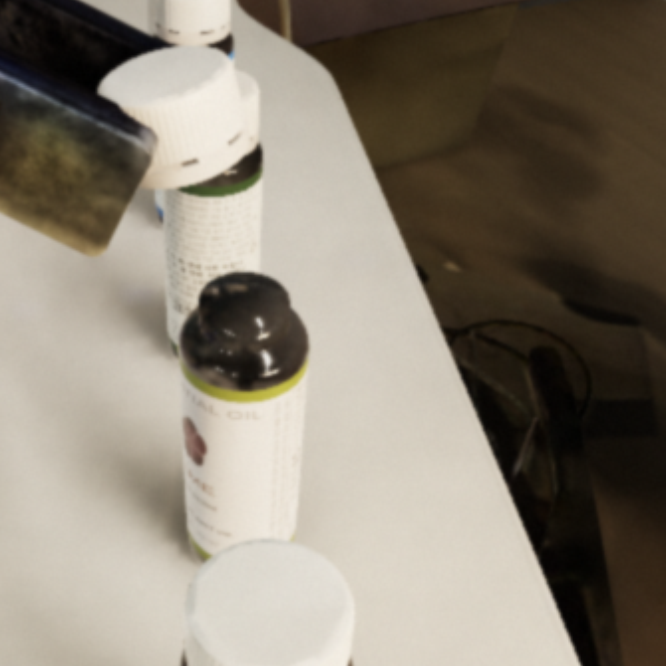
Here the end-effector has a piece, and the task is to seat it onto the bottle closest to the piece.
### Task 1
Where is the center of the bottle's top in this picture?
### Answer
[244, 300]
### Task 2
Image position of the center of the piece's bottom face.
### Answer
[182, 152]
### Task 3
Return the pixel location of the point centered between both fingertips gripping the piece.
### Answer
[149, 153]
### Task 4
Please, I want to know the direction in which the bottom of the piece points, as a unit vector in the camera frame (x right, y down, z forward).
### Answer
[0.15, 0.81, 0.56]
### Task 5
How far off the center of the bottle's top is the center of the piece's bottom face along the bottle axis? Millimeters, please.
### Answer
30.6 mm
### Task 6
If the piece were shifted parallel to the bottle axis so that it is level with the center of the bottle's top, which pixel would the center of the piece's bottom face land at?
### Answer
[186, 303]
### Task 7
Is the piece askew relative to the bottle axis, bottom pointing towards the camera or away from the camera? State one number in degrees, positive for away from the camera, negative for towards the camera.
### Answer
-3
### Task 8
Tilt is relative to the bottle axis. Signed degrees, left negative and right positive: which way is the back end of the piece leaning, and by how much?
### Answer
-12°
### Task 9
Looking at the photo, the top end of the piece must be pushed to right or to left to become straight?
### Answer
right
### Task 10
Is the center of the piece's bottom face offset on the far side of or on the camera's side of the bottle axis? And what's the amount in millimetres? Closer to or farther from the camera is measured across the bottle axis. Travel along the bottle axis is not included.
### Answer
0.8 mm to the camera's side
